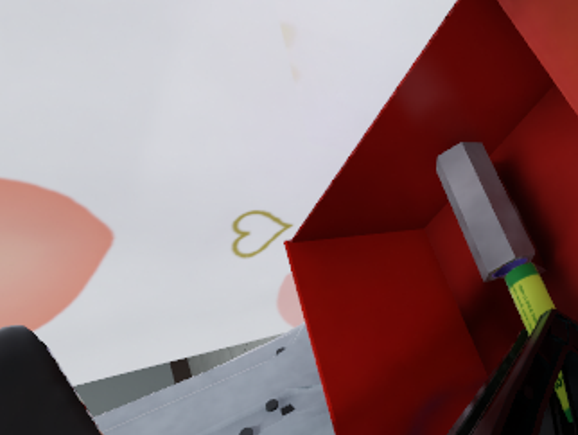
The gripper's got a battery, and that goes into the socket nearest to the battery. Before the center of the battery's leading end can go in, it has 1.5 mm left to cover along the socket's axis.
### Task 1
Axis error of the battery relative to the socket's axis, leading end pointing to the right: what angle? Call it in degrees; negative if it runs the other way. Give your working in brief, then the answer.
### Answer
Leading end at (517, 268)
10 mm back along its center line: (531, 297)
If it were straight, that would be at (531, 298)
The difference has a component of 0.1 px to the left
At about 3.34 px/mm, that's 0.1 / 3.34 = 0.0 mm
Its tail end leans asin(0.0 / 10) = 0° that way
Answer: 0
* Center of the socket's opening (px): (510, 267)
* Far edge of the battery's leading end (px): (519, 272)
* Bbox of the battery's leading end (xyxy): [502, 259, 532, 276]
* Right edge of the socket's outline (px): (526, 259)
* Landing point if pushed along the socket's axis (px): (515, 263)
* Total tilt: 7°
